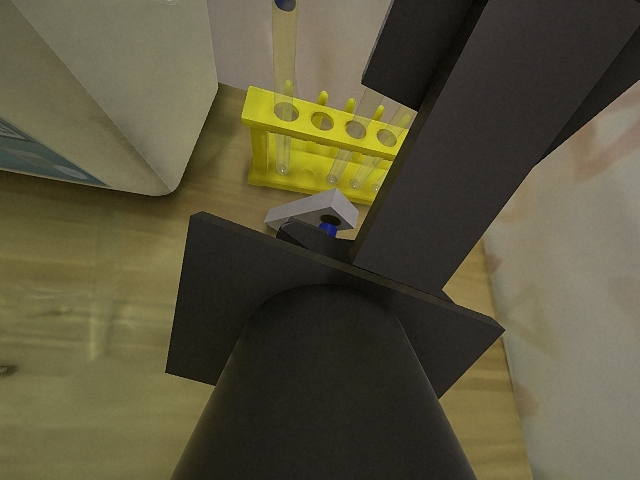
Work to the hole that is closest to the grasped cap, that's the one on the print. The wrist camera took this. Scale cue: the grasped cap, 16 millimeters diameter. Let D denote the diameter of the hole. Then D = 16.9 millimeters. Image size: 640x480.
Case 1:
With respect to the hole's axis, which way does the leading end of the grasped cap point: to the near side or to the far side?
near side
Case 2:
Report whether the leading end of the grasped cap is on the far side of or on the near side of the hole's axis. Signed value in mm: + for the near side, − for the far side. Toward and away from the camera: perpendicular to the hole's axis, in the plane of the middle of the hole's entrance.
-4.3
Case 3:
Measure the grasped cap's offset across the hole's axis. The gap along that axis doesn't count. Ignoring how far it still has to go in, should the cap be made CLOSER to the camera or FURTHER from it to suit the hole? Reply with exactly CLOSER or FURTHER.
CLOSER
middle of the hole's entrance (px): [330, 220]
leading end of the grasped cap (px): [328, 226]
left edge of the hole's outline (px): [320, 217]
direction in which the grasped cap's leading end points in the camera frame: [0.27, -0.92, 0.28]
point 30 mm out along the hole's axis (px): [320, 253]
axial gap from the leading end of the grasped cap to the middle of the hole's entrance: 4.0 mm
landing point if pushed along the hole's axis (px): [329, 222]
